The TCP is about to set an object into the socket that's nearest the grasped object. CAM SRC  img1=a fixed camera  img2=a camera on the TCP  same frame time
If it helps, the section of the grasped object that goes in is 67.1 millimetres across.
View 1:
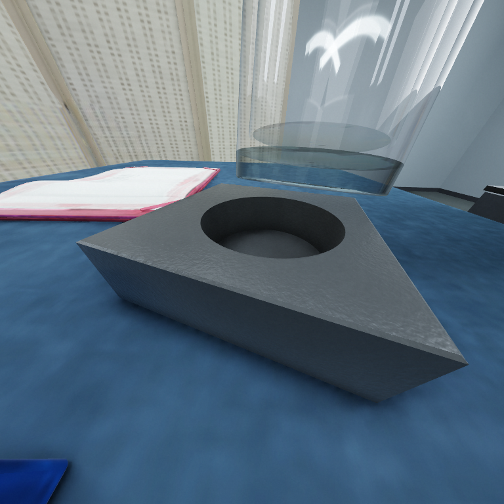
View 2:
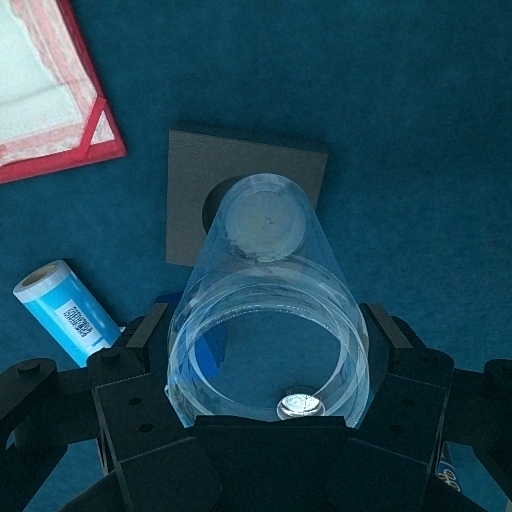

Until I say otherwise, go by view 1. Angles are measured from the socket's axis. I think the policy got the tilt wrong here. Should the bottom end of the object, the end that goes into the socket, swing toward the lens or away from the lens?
away
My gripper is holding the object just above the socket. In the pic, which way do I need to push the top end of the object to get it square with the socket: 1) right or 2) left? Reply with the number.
2
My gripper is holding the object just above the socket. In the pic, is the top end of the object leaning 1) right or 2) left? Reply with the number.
1
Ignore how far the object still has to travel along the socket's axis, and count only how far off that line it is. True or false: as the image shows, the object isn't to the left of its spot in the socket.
True
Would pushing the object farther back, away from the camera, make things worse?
Yes
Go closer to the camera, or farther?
Closer.
